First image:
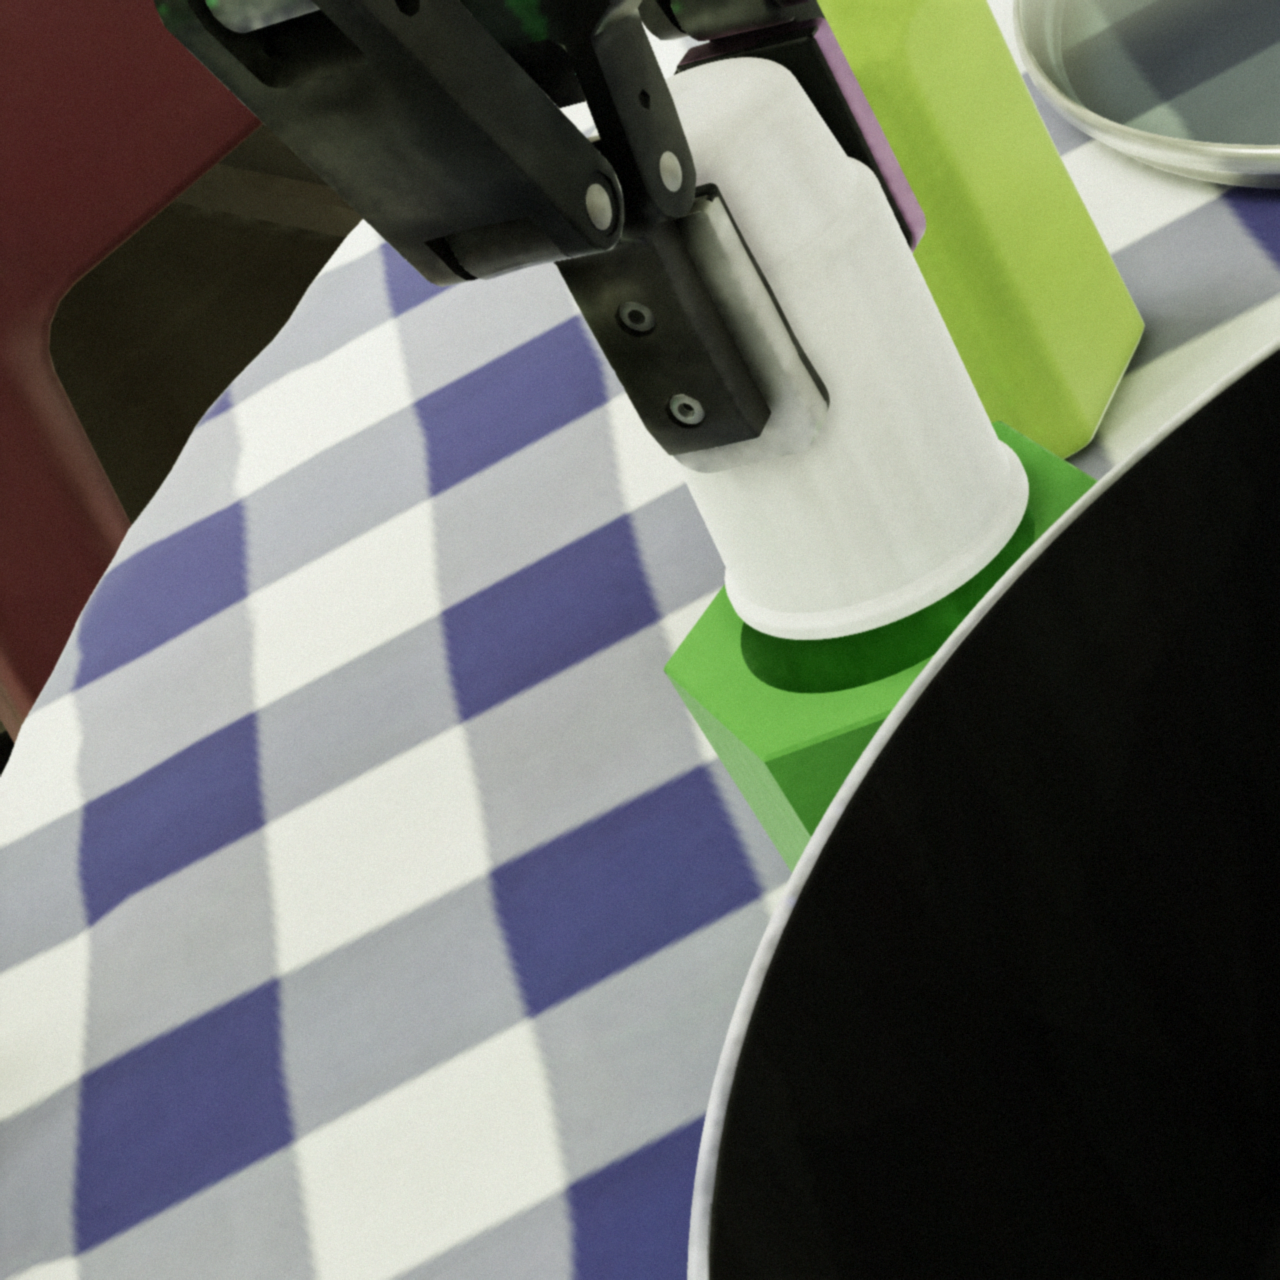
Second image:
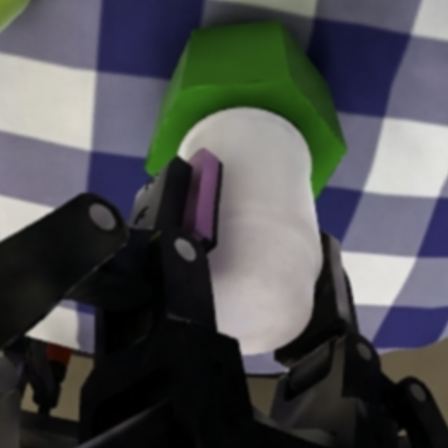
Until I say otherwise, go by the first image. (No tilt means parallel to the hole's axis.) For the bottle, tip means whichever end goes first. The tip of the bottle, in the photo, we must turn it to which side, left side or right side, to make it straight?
right
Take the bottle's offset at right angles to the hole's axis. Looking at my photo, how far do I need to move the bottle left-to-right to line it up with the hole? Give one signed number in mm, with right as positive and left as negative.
-2.1 mm
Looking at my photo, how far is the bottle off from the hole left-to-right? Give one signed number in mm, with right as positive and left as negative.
+2.1 mm
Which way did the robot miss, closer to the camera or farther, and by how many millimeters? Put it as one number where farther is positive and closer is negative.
+0.7 mm
